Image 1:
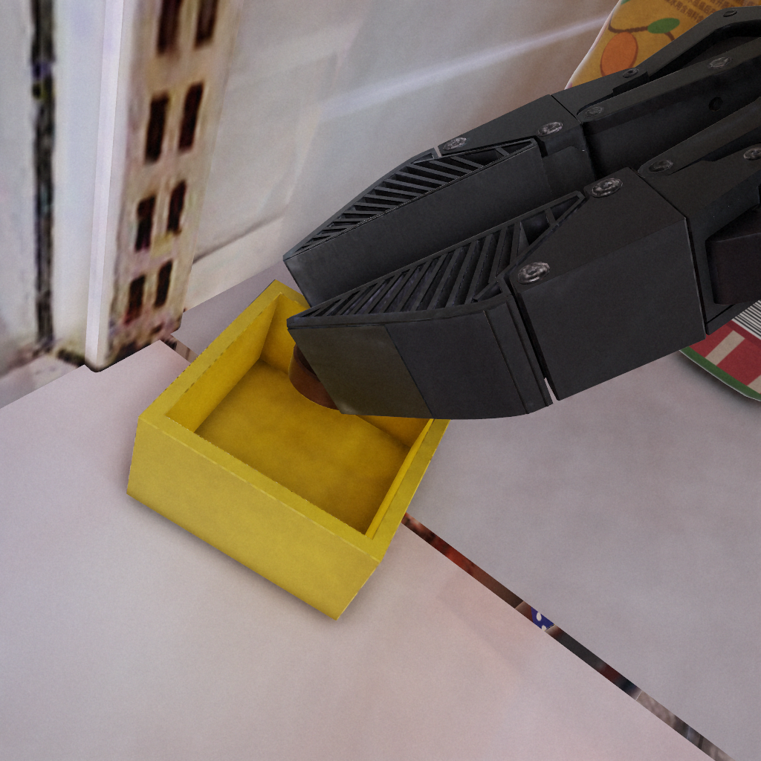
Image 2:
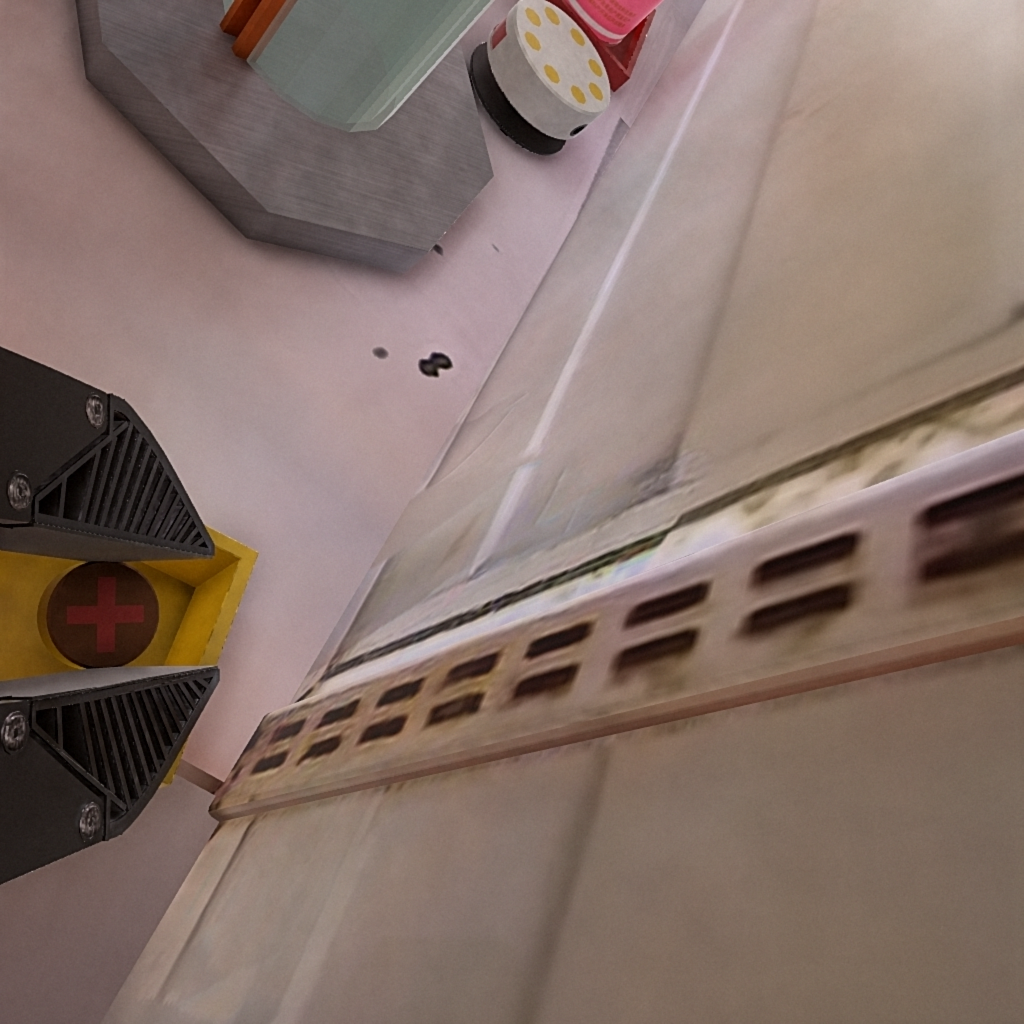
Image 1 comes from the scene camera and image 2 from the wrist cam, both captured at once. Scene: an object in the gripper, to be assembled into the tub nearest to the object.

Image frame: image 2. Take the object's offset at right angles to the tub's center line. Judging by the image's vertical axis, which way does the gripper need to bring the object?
Up

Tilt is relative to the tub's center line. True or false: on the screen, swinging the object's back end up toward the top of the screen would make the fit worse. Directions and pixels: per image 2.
False

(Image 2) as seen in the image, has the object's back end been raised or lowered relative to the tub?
it's been lowered.

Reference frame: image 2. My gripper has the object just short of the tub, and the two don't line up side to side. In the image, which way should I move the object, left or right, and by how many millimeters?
Right, 1.3 mm

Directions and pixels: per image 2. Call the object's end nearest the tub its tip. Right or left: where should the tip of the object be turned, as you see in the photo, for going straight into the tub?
right

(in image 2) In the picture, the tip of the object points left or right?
left
